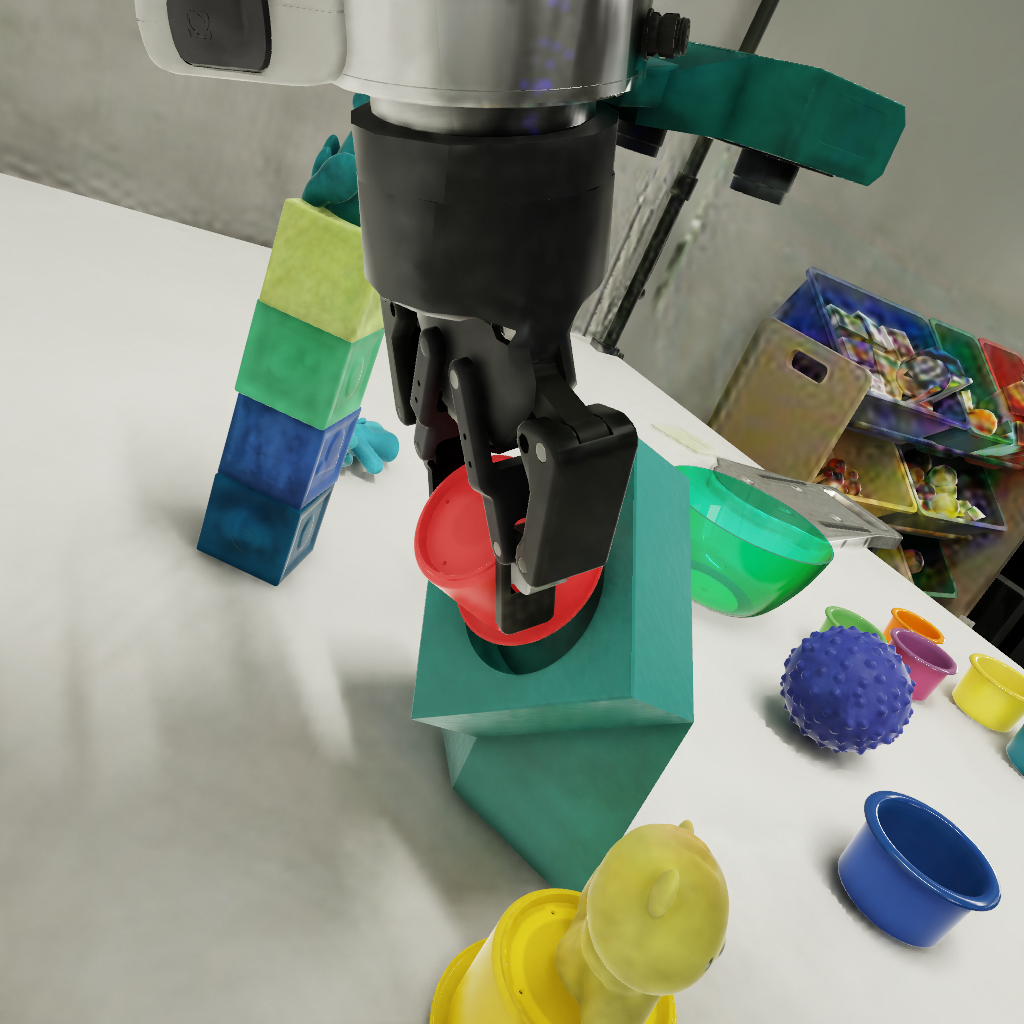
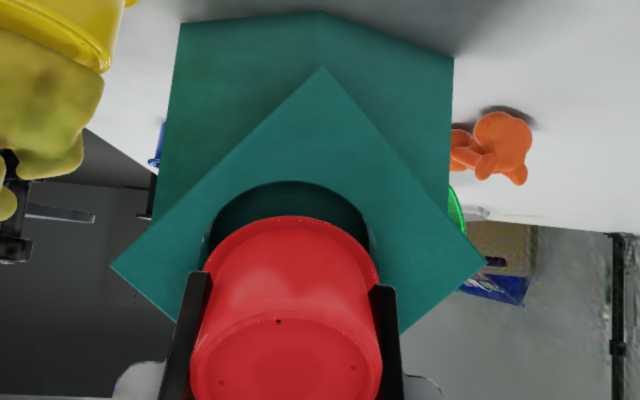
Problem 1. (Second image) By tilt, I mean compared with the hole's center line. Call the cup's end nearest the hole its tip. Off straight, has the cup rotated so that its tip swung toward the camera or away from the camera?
Toward the camera
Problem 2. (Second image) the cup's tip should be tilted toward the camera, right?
no
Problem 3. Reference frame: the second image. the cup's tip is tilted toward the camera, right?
yes
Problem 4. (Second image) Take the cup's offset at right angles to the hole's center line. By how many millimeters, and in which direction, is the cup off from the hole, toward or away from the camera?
7.7 mm away from the camera
